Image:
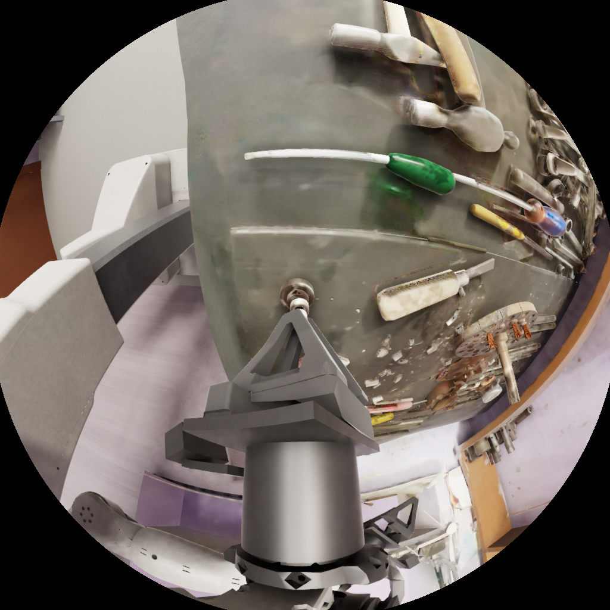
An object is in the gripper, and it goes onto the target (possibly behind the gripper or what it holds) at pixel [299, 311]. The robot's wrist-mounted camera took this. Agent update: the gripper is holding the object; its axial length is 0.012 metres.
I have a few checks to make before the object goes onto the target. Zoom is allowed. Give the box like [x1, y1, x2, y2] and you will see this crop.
[250, 260, 350, 360]
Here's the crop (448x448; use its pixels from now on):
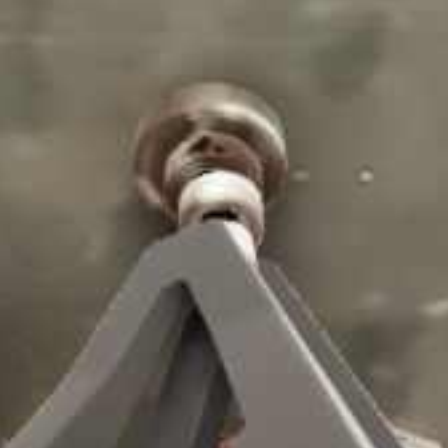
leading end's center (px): (220, 242)
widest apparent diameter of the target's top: 86 px
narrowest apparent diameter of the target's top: 68 px
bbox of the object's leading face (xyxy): [188, 217, 252, 265]
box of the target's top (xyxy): [177, 197, 263, 265]
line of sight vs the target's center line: 38 deg
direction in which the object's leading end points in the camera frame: [-0.08, -0.64, 0.76]
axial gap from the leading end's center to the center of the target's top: 0.0064 m
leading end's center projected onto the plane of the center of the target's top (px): (220, 220)
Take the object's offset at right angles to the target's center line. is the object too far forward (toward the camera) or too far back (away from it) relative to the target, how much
too far forward, 2.9 mm
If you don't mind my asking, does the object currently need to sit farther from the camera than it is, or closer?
farther
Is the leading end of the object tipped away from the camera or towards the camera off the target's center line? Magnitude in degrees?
4 deg towards
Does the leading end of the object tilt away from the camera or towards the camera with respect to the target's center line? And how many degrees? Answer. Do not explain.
4 deg towards
